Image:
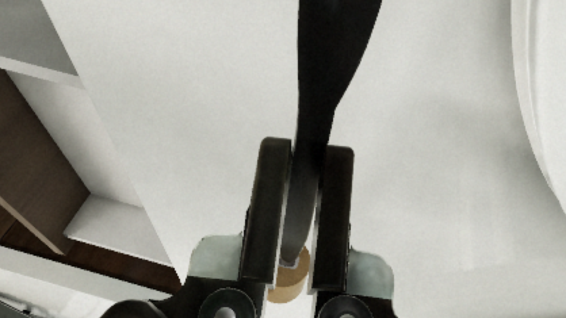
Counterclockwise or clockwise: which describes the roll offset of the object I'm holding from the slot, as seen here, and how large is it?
Counterclockwise, 18°.
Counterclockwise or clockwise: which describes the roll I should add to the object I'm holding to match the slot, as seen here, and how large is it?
Clockwise, 18°.
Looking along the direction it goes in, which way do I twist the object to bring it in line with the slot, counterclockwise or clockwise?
Twist it 18° clockwise.
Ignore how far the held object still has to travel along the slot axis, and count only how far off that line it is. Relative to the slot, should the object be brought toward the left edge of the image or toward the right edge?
It should be brought toward the left edge.
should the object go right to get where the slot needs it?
no
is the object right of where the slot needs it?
yes
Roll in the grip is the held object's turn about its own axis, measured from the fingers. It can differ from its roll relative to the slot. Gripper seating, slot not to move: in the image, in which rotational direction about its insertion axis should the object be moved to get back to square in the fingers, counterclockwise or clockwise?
Clockwise
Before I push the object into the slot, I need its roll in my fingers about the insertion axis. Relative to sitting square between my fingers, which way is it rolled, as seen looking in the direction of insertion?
Counterclockwise
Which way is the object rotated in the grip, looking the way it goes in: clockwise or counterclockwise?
counterclockwise
